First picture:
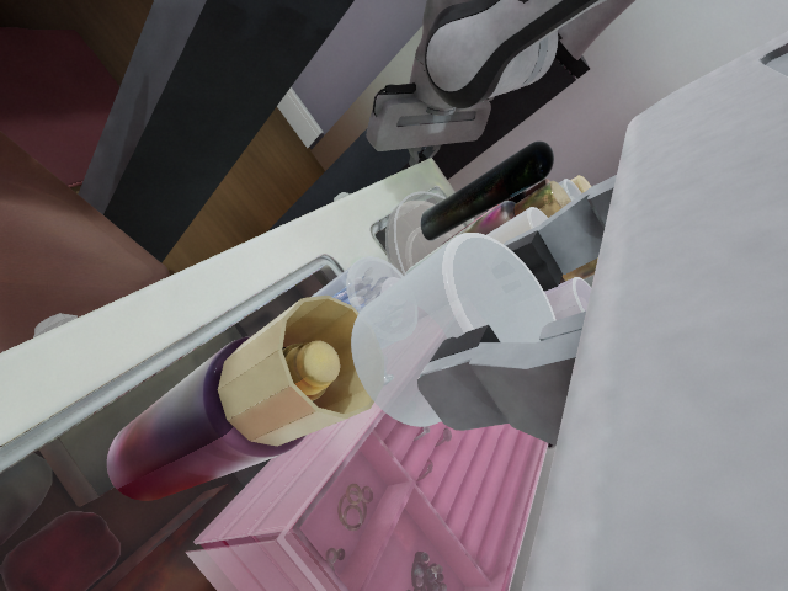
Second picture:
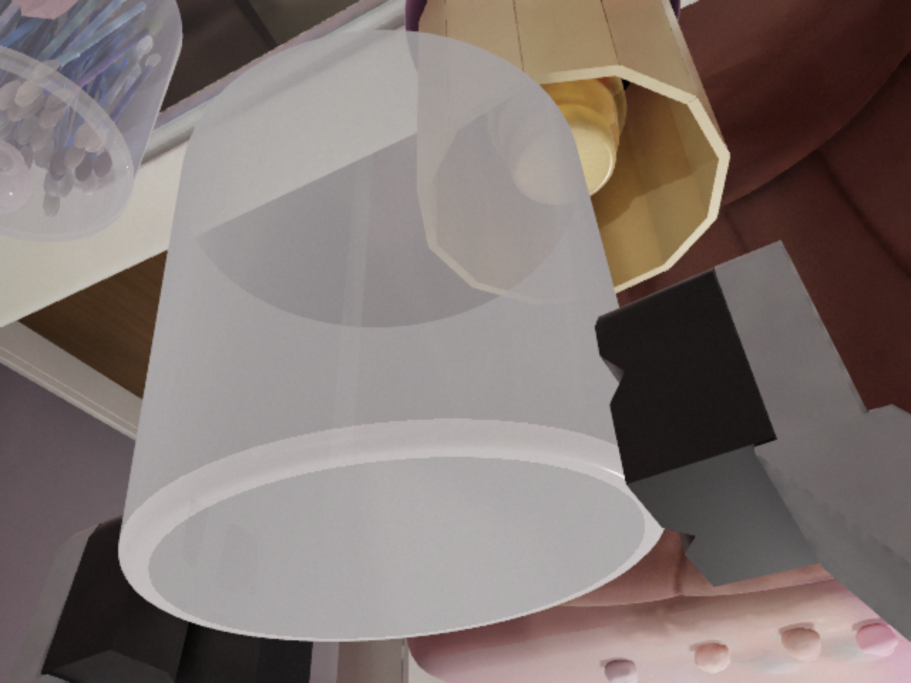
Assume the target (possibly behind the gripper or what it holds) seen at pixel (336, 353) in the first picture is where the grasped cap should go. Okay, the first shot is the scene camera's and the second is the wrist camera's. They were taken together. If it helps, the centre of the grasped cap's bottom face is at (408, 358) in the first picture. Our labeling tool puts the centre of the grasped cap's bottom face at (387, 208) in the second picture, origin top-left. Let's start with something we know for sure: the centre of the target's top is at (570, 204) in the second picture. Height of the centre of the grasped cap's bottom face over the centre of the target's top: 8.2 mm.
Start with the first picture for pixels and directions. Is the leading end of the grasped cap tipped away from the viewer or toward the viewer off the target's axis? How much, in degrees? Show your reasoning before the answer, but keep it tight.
If it were straight, the grasped cap would be seen about 50° from end-on
It's seen about 46° from end-on
Its tail end leans 50 - 46 = 4° toward the viewer, so its leading end points away from the viewer
Answer: 4° away
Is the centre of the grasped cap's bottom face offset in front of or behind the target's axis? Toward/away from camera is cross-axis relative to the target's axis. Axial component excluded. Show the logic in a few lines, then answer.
The first picture: leading end at (408, 358), target at (336, 353)
The second picture: leading end at (387, 208), target at (570, 204)
Let g be the gap along the axis, d the offset away from the first picture's camera, and s the offset downward in the first picture
s ≈ 12.9 mm
In the first picture it looks 21.6 mm out along the axis: 0.66 g + 0.75 d - 0.05 s = 21.6
In the second picture it looks -22.3 mm across the axis (right is positive): -1.0 d + 0.01 s = -22.3
Solving: g = 8.2 mm, d = 22.4 mm
Answer: behind
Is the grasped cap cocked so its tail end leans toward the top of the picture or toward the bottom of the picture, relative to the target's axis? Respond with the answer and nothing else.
up
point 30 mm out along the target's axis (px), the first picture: (396, 319)
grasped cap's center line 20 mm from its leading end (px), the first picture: (446, 336)
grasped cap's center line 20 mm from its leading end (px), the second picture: (395, 336)
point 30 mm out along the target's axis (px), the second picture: (600, 379)
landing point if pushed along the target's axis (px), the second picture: (389, 166)
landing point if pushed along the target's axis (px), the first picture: (393, 365)
